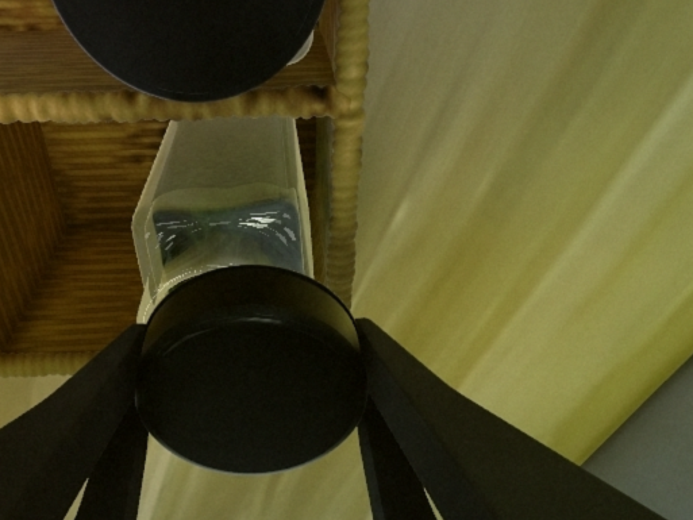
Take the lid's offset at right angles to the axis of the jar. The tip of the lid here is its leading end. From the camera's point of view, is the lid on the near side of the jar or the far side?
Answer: The near side.
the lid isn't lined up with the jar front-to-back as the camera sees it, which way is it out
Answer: forward, toward the camera
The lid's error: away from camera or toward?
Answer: Toward the camera.
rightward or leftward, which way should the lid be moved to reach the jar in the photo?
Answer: leftward
